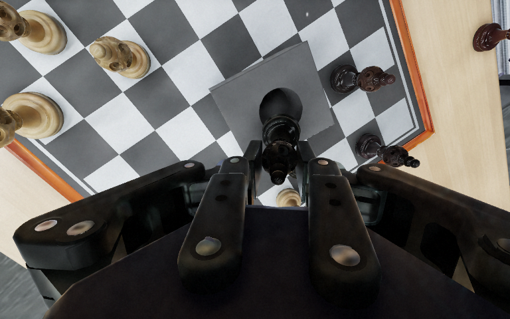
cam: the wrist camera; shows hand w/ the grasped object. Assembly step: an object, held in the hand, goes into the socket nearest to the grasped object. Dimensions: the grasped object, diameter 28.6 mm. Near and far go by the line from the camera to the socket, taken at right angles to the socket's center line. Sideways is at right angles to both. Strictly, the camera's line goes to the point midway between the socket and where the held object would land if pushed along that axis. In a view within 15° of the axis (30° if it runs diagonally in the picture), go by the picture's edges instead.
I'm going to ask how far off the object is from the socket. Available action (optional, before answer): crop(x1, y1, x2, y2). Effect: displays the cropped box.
crop(210, 40, 390, 220)
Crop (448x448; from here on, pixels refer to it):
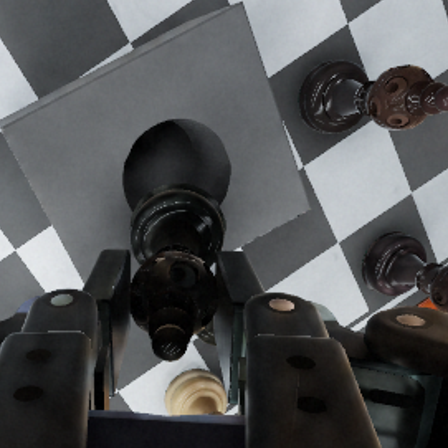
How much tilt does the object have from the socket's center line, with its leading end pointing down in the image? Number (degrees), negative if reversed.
-16
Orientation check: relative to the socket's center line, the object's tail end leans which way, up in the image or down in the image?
down
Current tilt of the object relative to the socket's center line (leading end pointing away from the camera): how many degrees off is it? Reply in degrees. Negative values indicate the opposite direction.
12
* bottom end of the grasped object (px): (177, 228)
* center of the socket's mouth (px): (177, 178)
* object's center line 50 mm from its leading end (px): (175, 308)
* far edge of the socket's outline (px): (223, 203)
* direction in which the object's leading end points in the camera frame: [0.11, -0.47, 0.88]
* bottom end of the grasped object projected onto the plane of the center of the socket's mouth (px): (170, 223)
